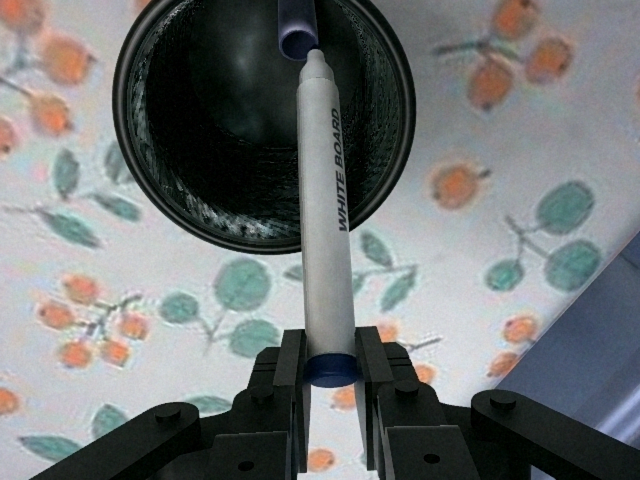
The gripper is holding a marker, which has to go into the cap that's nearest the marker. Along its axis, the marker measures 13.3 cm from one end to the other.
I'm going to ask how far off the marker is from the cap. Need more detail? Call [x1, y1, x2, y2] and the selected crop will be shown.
[250, 0, 380, 130]
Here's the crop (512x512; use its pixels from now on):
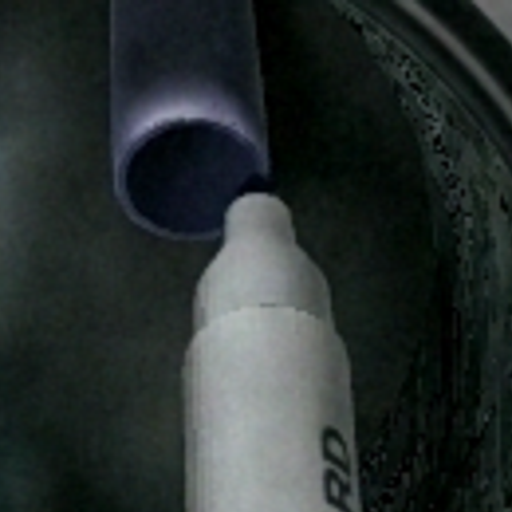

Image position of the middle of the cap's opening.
(192, 181)

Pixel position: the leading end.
(255, 179)

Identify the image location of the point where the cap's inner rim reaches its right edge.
(259, 176)

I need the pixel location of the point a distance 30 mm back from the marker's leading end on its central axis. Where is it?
(267, 398)

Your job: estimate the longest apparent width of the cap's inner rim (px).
133 px

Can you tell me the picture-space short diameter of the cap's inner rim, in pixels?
107 px

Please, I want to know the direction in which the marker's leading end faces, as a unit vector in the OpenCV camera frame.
[-0.04, -0.86, 0.51]

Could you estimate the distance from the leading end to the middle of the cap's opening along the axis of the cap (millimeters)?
3.8 mm

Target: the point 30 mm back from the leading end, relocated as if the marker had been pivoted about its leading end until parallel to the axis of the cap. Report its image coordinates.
(274, 404)

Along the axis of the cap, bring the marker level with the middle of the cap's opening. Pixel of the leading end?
(253, 152)

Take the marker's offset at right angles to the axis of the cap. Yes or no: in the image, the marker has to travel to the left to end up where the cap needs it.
Yes

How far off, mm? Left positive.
-6.4 mm

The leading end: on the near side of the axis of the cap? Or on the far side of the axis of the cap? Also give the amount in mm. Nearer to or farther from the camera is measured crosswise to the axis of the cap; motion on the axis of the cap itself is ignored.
near side, 2.9 mm

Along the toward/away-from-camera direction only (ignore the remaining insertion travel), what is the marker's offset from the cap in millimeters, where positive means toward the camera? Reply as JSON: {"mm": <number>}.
{"mm": 2.9}
